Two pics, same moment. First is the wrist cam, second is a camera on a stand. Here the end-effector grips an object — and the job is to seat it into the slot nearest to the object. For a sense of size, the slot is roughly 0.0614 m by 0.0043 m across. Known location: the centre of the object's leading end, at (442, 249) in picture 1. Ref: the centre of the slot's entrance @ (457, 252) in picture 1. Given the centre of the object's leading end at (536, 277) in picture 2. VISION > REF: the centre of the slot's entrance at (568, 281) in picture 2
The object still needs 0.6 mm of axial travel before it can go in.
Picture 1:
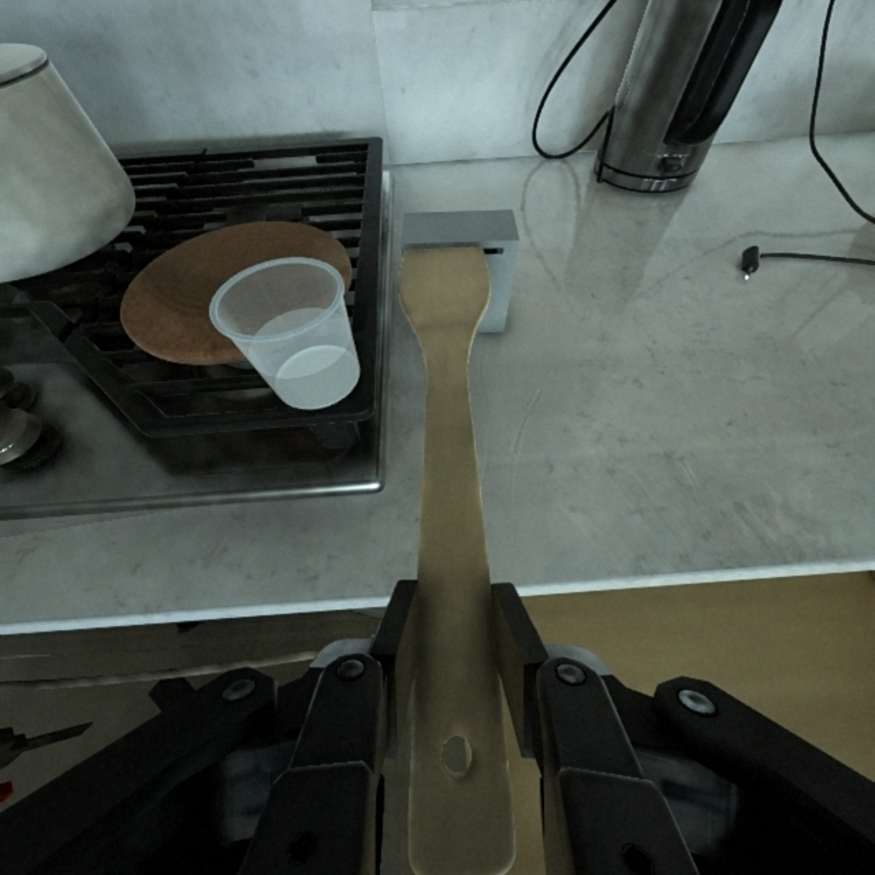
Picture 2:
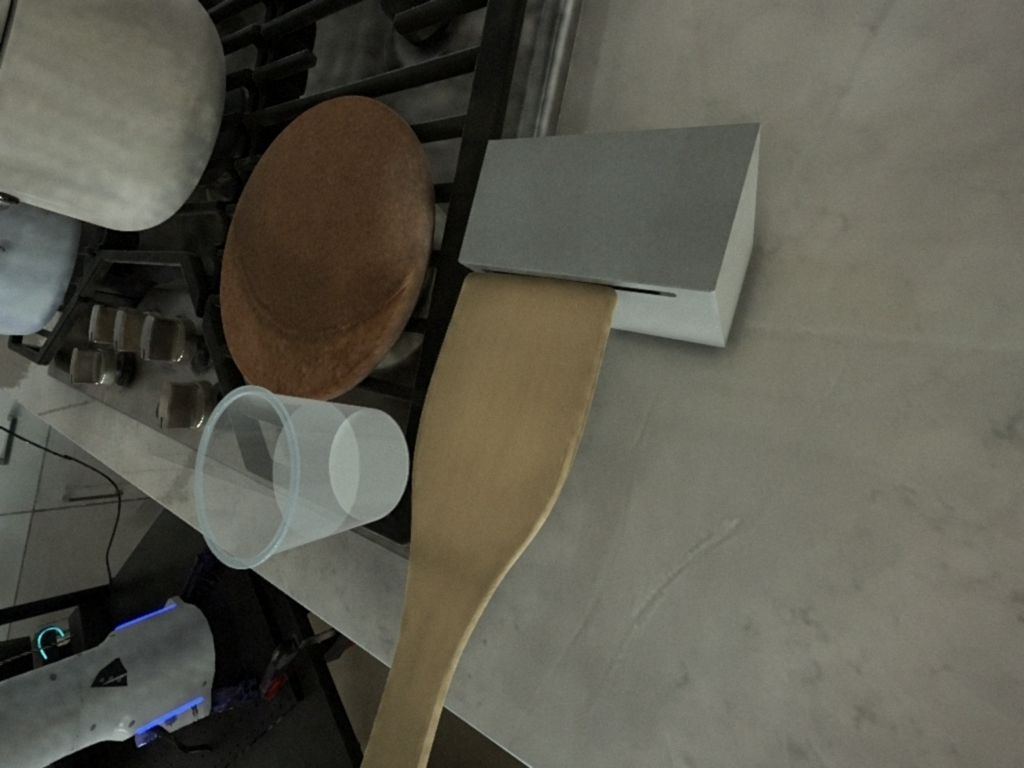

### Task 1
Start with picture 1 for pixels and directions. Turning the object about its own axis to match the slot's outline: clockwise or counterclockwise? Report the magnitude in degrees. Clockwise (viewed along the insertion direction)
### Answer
Clockwise, 1 degree

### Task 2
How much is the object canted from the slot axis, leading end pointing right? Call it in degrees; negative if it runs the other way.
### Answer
-1

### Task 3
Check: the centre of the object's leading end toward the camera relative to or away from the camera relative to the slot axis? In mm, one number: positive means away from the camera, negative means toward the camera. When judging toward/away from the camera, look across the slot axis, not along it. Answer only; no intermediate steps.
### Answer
-3.1

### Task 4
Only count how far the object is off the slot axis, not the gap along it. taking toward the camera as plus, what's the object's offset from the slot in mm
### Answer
+3.1 mm

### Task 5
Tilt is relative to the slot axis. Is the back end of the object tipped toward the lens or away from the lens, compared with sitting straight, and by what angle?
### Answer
Toward the lens, 4°
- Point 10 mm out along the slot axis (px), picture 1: (457, 259)
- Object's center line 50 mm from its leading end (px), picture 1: (444, 284)
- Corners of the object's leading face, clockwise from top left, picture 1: (406, 249), (479, 245), (479, 249), (407, 253)
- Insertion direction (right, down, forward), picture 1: [0.01, -0.85, 0.53]
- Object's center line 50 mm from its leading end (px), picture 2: (496, 417)
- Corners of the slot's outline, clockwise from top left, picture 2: (490, 270), (659, 291), (661, 295), (496, 274)
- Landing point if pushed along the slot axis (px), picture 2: (537, 275)
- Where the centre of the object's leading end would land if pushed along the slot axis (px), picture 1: (442, 248)
